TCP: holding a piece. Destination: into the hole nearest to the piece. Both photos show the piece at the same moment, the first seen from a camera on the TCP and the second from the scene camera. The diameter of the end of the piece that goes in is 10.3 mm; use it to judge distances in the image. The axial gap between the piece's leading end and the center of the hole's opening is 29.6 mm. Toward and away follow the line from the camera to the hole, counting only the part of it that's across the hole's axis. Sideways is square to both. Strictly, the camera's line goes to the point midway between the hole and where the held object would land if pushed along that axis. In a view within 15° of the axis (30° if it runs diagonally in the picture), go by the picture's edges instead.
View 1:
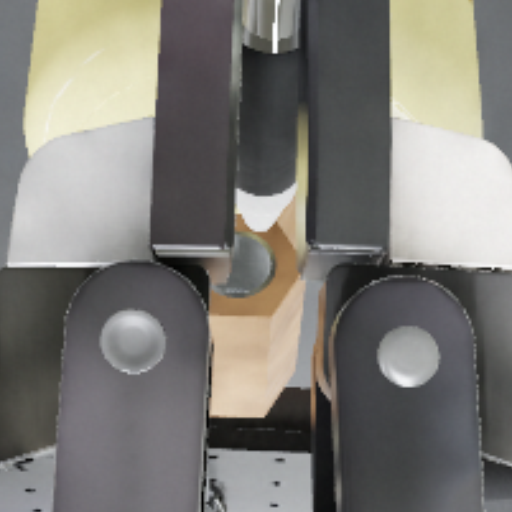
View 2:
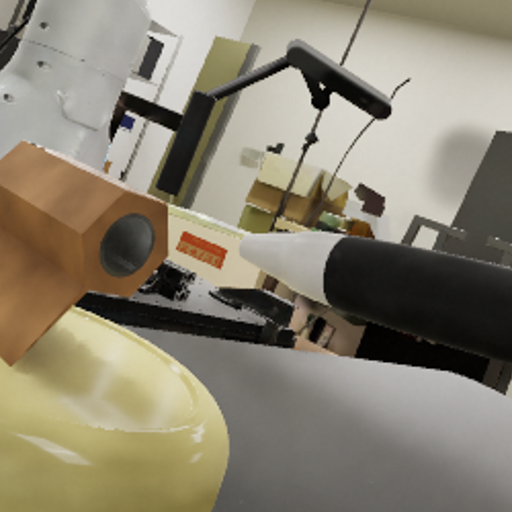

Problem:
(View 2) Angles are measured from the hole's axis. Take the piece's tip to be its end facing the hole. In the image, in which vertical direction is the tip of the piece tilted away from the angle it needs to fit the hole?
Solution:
Down
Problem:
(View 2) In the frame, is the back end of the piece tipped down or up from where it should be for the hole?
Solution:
up
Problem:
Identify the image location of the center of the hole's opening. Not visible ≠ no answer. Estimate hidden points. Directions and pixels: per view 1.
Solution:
(237, 263)
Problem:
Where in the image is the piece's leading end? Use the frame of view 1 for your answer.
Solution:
(259, 219)
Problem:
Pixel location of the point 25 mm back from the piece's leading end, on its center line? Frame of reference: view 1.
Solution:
(264, 137)
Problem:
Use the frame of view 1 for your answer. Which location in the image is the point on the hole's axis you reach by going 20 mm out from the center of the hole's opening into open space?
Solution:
(239, 197)
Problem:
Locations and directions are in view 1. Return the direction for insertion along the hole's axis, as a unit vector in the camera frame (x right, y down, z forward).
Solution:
[-0.02, 0.58, 0.81]
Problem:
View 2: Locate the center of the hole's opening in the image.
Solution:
(128, 245)
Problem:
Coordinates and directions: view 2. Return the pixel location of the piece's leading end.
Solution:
(245, 246)
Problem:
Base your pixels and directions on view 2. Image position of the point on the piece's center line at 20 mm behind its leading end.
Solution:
(352, 274)
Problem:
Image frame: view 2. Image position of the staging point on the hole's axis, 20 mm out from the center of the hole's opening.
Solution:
(196, 284)
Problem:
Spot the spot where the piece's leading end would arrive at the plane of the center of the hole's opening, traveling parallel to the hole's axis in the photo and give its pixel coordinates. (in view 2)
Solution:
(135, 193)
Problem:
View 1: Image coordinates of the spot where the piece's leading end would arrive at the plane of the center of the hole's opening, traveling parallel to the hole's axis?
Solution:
(254, 317)
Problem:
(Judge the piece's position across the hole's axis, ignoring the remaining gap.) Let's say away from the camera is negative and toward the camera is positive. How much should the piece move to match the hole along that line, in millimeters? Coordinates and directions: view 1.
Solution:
-10.0 mm
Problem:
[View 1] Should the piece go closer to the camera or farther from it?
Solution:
Farther
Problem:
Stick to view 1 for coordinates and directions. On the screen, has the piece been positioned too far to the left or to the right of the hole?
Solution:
It has been positioned too far to the right.
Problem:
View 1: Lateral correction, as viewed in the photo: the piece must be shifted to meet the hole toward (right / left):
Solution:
Left
